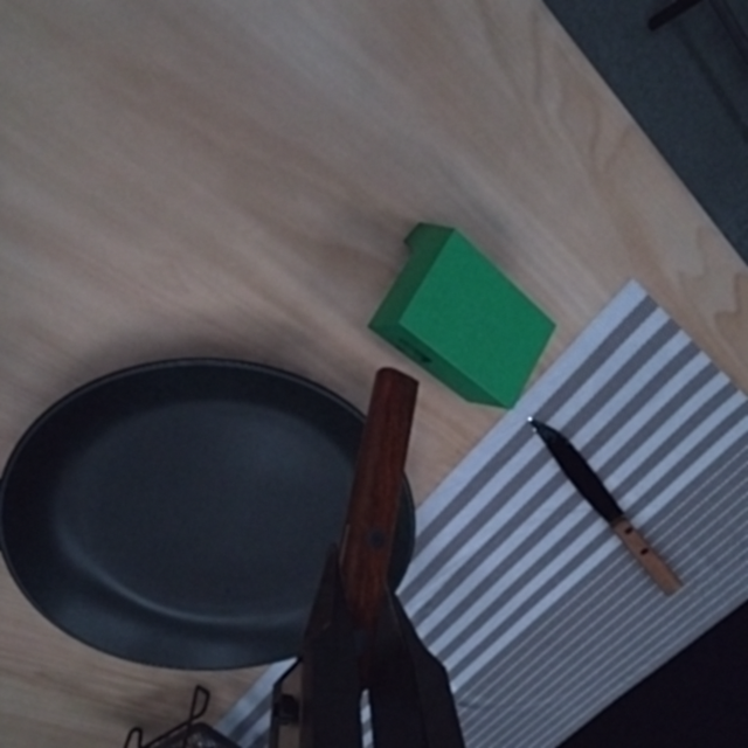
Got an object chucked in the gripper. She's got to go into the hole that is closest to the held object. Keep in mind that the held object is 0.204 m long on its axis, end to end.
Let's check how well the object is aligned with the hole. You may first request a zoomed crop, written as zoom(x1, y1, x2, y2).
zoom(240, 270, 510, 540)
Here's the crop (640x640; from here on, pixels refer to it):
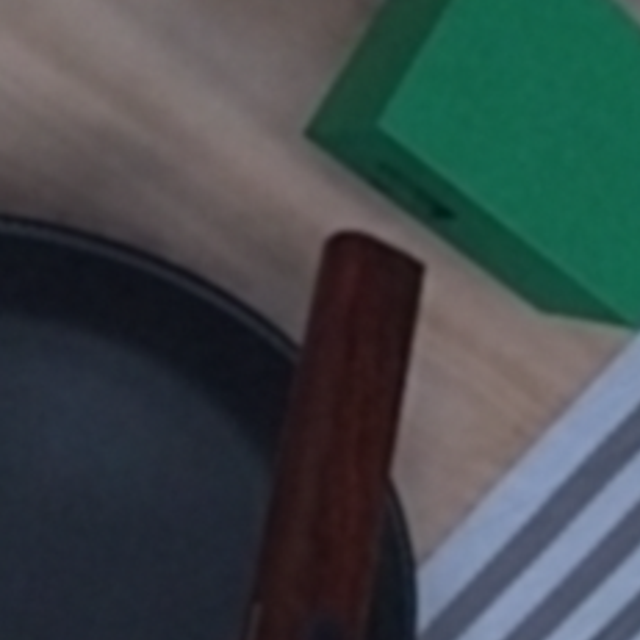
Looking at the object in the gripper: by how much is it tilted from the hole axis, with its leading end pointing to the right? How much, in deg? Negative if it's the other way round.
-16.5
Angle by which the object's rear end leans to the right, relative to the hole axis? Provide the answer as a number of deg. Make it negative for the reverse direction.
16.5
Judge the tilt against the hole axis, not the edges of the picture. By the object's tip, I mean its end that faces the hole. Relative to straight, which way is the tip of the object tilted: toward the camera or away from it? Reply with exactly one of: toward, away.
away
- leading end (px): [372, 251]
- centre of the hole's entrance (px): [407, 190]
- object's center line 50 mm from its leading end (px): [316, 551]
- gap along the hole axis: 12 mm
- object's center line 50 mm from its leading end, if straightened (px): [211, 523]
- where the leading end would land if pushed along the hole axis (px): [408, 190]
